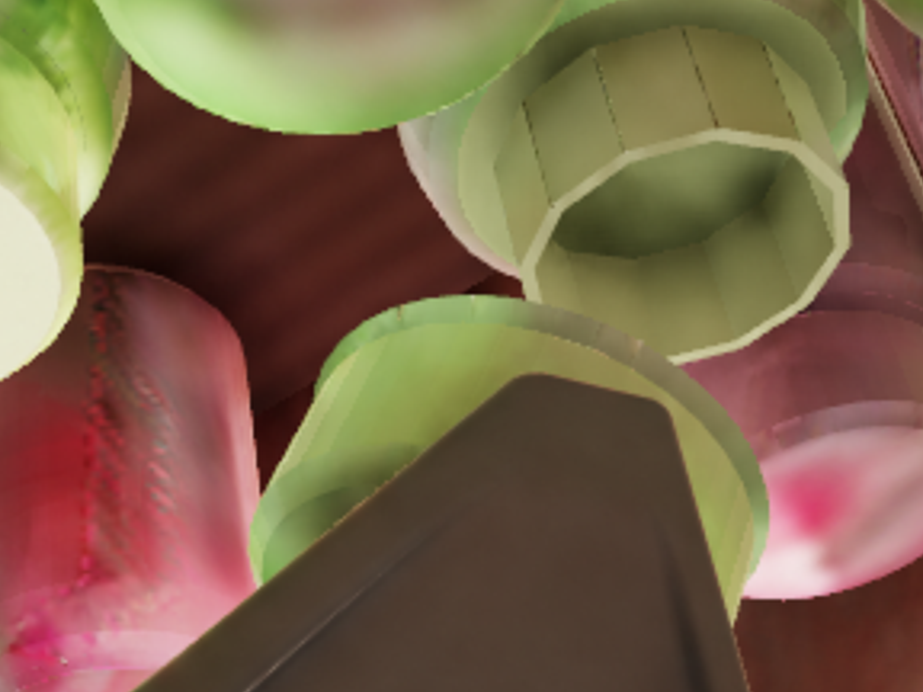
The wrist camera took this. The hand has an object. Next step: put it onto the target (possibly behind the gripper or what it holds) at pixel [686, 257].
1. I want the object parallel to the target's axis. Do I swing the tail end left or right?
Right

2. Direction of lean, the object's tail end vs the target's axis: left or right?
Left

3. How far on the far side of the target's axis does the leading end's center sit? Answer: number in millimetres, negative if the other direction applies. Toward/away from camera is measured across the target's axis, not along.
-8.8

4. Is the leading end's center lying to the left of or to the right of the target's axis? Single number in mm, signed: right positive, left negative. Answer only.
-18.0

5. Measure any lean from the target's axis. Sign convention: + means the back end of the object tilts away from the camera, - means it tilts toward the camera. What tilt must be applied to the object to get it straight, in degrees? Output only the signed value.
+13

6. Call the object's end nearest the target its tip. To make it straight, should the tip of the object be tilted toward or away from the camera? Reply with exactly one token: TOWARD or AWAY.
TOWARD

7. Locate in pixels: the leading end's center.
(533, 479)

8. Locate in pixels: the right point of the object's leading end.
(767, 490)

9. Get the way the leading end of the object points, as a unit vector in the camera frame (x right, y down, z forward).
[0.32, -0.71, 0.63]

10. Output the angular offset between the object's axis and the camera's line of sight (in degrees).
50

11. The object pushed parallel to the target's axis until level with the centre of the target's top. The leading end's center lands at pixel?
(481, 250)

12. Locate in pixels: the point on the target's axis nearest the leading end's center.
(758, 479)
